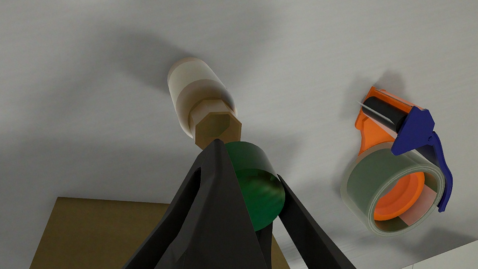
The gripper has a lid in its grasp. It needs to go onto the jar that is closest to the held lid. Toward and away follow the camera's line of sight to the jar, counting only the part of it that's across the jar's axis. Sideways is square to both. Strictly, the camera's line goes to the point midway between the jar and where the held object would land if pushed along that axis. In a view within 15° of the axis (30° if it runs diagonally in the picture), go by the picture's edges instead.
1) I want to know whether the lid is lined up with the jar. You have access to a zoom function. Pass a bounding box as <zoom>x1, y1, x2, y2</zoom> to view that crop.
<zoom>120, 100, 270, 250</zoom>
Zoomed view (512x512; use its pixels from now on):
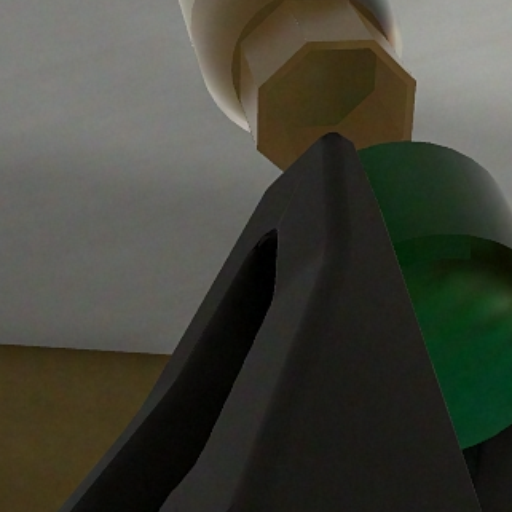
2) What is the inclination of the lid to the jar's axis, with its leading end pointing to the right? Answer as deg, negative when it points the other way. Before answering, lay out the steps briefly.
Leading end at (399, 246)
20 mm back along its center line: (430, 343)
If it were straight, that would be at (444, 341)
The difference has a component of 14.2 px to the left
At about 8.71 px/mm, that's 14.2 / 8.71 = 1.6 mm
Its tail end leans asin(1.6 / 20) = 5° that way, so its leading end points to the right
=> 5
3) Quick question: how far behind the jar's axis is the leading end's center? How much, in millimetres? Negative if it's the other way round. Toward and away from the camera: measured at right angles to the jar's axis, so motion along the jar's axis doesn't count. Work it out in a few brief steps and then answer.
Leading end at (399, 246), jar at (337, 116)
Gap along the axis ≈ 31.2 mm
Pushed straight on, it lands at (347, 139)
Its miss has a component of 25.0 px away from the viewer
Scale that way ≈ 5.55 px/mm
Offset = 25.0 / 5.55 = 4.5 mm
=> 4.5
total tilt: 5 degrees
